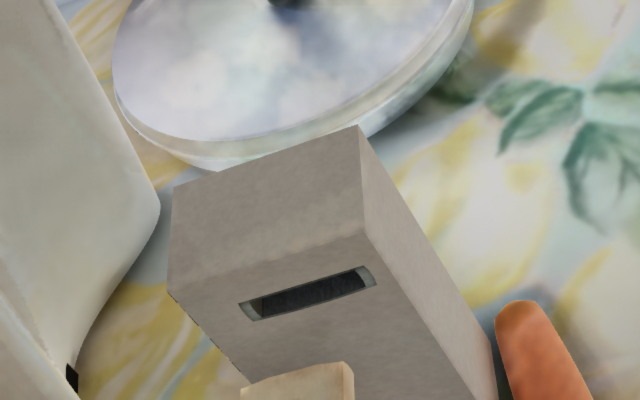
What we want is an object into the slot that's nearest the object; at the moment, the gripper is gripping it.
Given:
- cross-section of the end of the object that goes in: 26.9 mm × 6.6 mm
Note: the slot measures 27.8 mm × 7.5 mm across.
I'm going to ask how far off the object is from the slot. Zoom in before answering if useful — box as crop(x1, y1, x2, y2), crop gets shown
crop(170, 170, 400, 400)
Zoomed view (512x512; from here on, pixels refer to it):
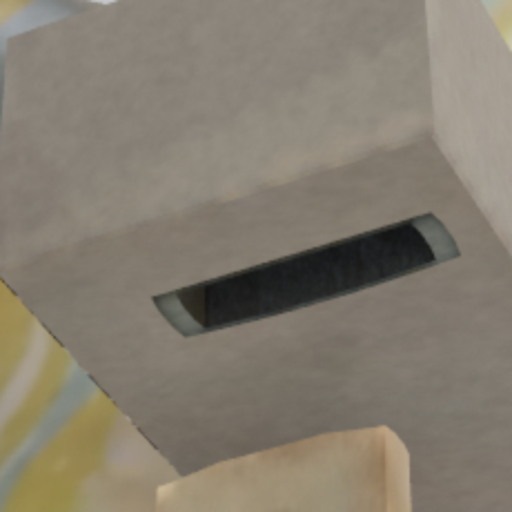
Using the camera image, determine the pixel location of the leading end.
(280, 459)
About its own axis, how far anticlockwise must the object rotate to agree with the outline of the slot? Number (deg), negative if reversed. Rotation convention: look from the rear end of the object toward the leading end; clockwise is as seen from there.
-1
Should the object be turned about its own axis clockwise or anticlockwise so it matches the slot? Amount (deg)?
1 degree clockwise
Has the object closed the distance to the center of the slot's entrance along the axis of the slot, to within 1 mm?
No
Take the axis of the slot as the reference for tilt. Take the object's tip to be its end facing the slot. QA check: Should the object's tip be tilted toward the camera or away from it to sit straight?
The tip should be tilted 2° toward the camera.
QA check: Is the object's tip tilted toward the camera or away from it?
The tip is tilted 2° away from the camera.
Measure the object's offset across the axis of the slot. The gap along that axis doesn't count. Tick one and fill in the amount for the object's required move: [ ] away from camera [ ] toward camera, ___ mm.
Toward camera, 4 mm
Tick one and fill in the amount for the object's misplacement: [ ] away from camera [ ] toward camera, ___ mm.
Away from camera, 4 mm
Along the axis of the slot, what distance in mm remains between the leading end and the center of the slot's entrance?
20 mm
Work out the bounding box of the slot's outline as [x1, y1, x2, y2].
[182, 225, 430, 326]
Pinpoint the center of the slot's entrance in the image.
(306, 278)
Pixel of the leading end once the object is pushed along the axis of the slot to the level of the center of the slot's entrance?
(277, 301)
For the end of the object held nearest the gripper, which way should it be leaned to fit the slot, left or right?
right
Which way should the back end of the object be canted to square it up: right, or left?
It should be canted right.
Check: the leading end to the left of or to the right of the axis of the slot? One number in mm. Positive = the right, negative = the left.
-3
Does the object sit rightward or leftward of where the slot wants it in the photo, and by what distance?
Leftward, 3 mm
